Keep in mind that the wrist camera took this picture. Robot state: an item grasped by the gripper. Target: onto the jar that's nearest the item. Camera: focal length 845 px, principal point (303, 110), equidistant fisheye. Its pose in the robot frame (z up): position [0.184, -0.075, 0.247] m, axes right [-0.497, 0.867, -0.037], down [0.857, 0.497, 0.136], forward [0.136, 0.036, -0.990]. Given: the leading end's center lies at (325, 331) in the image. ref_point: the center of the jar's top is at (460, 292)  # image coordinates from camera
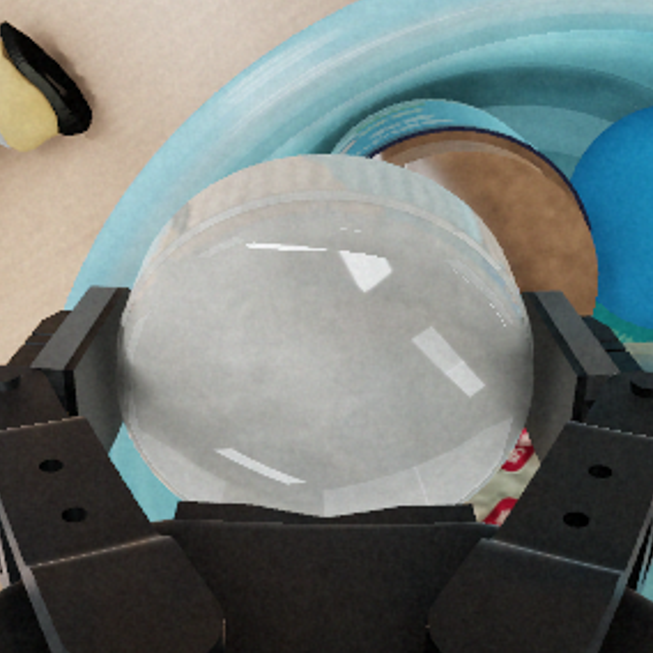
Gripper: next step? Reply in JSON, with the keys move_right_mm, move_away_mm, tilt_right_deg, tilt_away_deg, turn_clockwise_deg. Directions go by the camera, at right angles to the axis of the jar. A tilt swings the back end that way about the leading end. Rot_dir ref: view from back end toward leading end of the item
{"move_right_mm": 27.6, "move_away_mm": 9.0, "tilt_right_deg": 2, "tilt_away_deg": -11, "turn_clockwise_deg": 0}
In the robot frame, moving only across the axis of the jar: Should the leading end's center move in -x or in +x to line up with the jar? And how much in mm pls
11.7 mm -x
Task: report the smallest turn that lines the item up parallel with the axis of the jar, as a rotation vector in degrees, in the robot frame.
[6, -9, 0]
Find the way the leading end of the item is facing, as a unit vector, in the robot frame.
[-0.16, -0.11, -0.98]
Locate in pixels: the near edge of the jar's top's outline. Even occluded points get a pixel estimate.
(435, 153)
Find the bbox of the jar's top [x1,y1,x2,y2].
[316, 151, 598, 418]
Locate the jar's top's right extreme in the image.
(598, 261)
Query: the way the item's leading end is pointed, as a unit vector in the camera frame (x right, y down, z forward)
[0.02, -0.33, 0.94]
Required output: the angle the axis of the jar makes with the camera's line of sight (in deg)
22
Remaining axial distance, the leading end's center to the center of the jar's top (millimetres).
28.5 mm
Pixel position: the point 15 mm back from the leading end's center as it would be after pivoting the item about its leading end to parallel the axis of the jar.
(323, 366)
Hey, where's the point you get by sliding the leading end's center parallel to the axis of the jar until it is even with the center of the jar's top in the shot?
(326, 279)
